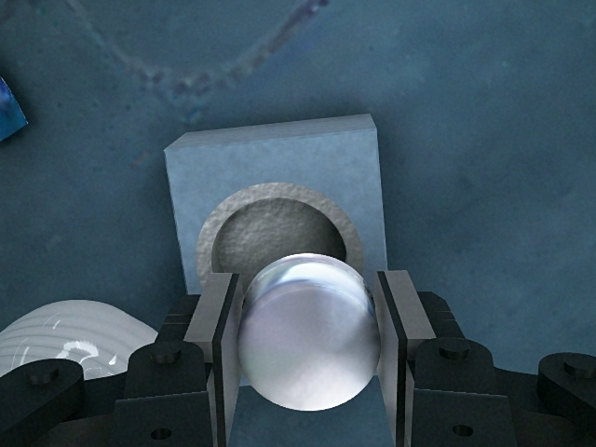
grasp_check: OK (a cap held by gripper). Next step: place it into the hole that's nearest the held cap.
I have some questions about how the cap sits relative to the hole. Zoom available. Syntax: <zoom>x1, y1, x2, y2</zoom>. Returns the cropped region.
<zoom>100, 117, 430, 447</zoom>
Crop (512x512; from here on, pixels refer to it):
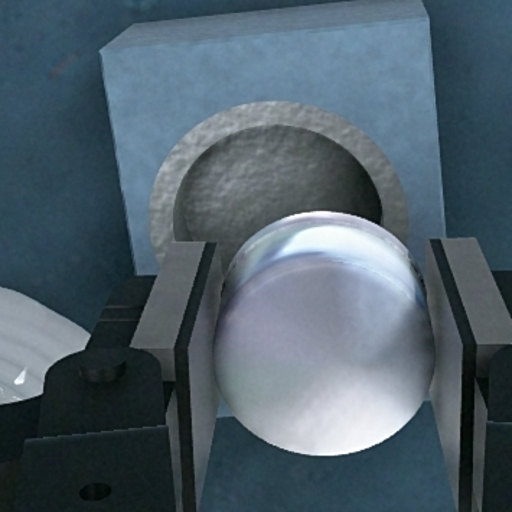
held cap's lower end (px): (323, 301)
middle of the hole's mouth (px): (278, 225)
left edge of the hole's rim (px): (173, 211)
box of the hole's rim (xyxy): [173, 125, 383, 320]
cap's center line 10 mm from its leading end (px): (323, 331)
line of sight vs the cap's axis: 25°
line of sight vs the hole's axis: 20°
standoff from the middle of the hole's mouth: 22 mm
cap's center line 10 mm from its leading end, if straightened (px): (322, 329)
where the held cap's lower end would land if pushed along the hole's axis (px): (327, 249)
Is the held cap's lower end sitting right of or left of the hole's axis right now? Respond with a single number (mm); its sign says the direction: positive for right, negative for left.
9
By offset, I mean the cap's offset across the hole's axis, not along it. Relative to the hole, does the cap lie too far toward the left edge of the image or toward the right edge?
It lies too far toward the right edge.
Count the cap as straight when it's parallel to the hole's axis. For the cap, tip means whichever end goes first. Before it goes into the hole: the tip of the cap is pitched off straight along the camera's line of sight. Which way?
Toward the lens
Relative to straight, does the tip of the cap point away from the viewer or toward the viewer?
toward
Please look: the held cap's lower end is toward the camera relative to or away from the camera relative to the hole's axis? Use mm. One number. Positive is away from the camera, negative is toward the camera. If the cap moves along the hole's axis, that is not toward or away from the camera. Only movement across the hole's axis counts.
3
